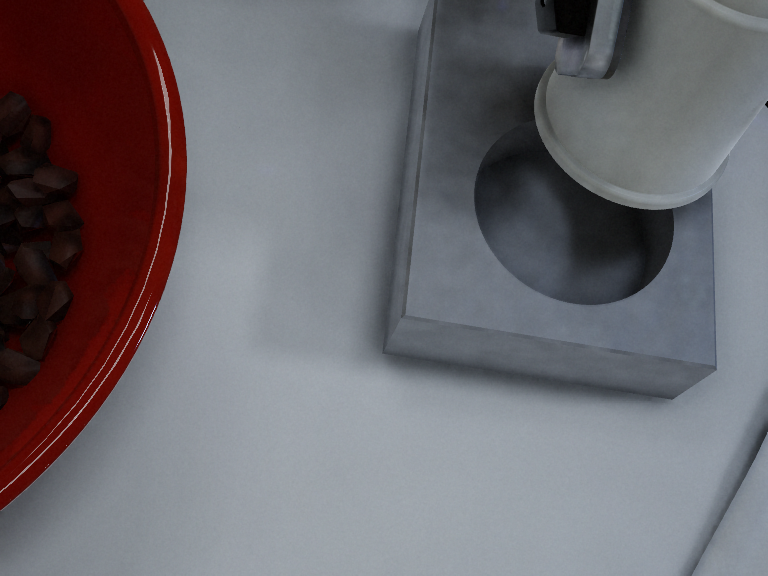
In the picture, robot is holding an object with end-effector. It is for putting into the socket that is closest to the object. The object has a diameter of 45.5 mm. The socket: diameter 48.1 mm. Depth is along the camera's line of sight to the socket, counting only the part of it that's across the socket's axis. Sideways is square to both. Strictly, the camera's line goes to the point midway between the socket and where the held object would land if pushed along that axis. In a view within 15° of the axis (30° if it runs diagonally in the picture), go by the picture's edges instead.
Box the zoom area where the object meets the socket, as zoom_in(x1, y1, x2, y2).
zoom_in(318, 20, 768, 470)
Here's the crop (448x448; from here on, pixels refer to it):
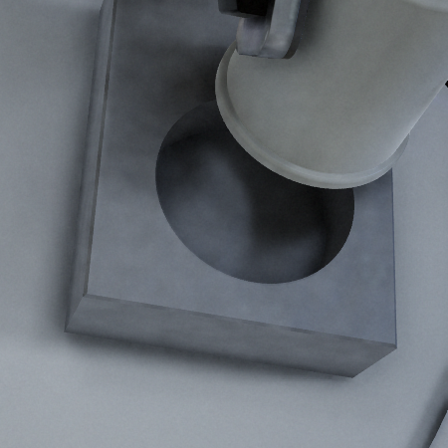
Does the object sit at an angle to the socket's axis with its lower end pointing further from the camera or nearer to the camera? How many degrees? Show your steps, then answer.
If it were straight, the object would be seen about 39° from end-on
It's seen about 45° from end-on
Its upper end leans 45 - 39 = 6° further from the camera, so its lower end points nearer to the camera
=> 6° nearer
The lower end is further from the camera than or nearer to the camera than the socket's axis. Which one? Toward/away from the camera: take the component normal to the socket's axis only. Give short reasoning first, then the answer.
Lower end at (310, 105), socket at (256, 186)
Gap along the axis ≈ 13.6 mm
Pushed straight in, it lands at (288, 135)
Its miss has a component of 60.8 px further from the camera
Scale that way ≈ 3.54 px/mm
Offset = 60.8 / 3.54 = 17.2 mm
=> Further
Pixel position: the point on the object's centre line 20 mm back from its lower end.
(347, 46)
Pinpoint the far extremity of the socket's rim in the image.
(306, 119)
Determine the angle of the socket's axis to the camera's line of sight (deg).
34
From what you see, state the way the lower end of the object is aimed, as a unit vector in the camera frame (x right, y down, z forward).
[-0.19, 0.49, 0.85]
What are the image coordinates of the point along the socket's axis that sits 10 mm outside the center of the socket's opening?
(271, 166)
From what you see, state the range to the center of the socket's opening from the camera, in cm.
24.6 cm
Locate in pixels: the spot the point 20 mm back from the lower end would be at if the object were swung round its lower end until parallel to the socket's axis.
(347, 55)
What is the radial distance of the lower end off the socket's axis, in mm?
17.2
